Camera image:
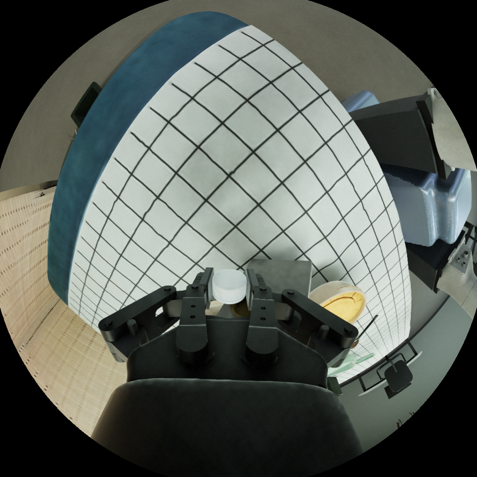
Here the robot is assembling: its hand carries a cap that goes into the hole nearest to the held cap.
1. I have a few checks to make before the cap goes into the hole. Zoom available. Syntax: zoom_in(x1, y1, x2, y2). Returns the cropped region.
zoom_in(160, 230, 280, 350)
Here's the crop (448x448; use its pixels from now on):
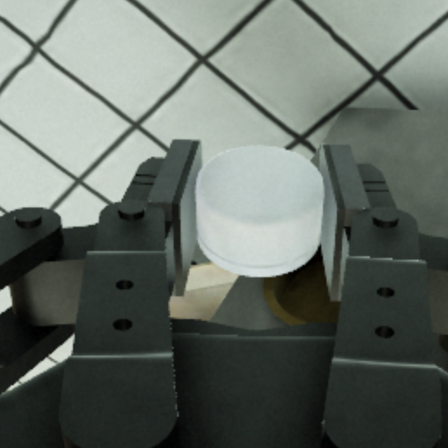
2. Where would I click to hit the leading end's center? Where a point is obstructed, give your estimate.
(258, 232)
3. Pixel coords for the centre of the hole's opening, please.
(335, 273)
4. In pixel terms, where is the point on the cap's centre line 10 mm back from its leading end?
(259, 202)
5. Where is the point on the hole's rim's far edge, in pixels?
(321, 233)
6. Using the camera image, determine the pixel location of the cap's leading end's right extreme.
(319, 226)
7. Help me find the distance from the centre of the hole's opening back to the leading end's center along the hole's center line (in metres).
0.0150
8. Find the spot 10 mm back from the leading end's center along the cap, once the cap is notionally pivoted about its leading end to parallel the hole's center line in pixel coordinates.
(248, 202)
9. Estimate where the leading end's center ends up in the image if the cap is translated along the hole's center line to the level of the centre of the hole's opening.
(272, 272)
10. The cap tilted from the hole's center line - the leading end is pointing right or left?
Left
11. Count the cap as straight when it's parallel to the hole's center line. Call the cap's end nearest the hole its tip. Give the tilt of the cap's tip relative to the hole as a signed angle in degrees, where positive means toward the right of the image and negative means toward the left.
-15°
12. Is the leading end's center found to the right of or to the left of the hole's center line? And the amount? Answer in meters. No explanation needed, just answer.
0.0155 m left
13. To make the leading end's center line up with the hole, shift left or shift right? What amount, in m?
0.0155 m right
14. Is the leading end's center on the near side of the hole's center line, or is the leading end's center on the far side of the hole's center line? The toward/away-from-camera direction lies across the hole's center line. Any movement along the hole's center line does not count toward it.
Far side
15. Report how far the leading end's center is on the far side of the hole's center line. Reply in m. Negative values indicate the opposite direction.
+0.0068
